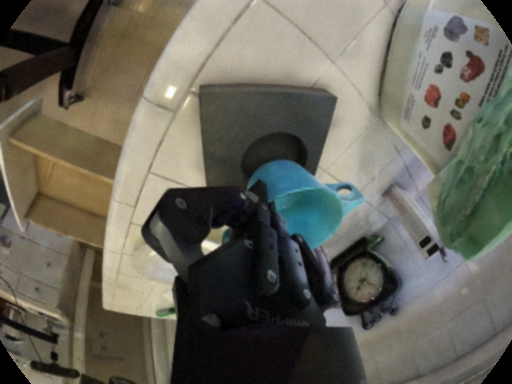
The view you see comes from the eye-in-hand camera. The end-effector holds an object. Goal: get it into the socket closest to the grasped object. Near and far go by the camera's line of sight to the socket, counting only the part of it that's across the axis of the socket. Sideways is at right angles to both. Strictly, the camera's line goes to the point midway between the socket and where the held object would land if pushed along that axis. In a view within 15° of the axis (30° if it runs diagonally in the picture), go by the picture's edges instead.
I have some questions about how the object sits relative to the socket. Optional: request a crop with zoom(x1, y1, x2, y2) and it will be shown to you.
zoom(180, 90, 360, 270)
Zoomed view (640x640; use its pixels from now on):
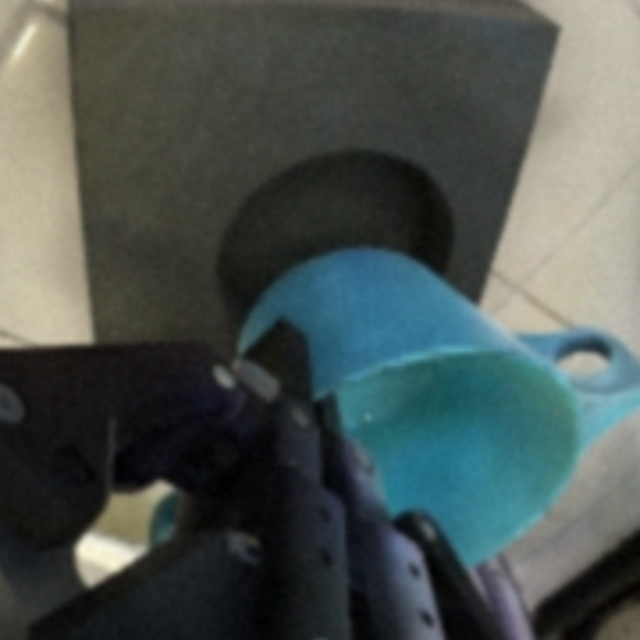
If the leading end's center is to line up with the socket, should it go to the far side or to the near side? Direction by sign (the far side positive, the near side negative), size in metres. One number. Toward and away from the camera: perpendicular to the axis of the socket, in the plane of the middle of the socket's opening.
-0.017
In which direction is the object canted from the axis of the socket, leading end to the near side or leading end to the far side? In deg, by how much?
Far side, 3°
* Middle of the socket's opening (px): [339, 260]
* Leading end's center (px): [345, 336]
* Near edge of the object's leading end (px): [308, 257]
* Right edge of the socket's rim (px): [452, 210]
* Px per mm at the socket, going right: 3.2
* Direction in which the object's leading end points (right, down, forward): [-0.19, -0.65, 0.73]
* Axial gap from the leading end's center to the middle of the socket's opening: 0.014 m
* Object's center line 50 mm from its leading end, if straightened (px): [396, 460]
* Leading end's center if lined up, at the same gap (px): [352, 289]
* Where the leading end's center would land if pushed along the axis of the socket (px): [332, 307]
